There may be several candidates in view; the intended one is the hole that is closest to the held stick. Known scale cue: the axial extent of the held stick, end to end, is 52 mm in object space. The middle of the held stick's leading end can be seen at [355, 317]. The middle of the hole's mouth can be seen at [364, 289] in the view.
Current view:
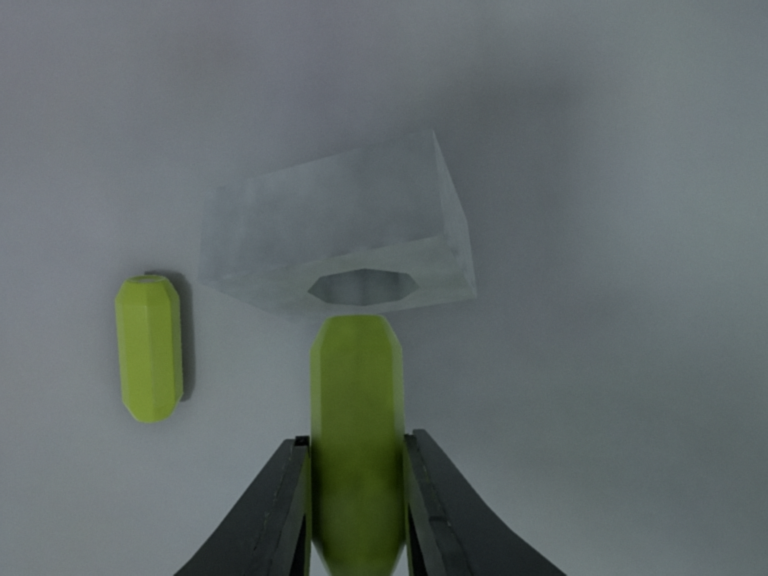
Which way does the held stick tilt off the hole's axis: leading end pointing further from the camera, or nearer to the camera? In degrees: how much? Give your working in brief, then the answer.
If it were straight, the held stick would be seen about 74° from end-on
It's seen about 86° from end-on
Its back end leans 86 - 74 = 12° further from the camera, so its leading end points nearer to the camera
Final answer: Nearer, 12°
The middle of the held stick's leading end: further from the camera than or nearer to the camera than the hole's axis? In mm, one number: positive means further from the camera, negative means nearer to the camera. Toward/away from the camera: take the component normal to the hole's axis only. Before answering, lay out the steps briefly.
Leading end at [355, 317], hole at [364, 289]
Gap along the axis ≈ 5.7 mm
Pushed straight in, it lands at [354, 292]
Its miss has a component of 2.5 px further from the camera
Scale that way ≈ 1.46 px/mm
Offset = 2.5 / 1.46 = 1.7 mm
Final answer: 1.7
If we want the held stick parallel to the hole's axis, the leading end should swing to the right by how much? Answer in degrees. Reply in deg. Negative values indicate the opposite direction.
-1
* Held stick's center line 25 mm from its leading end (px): [358, 434]
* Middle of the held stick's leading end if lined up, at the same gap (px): [365, 314]
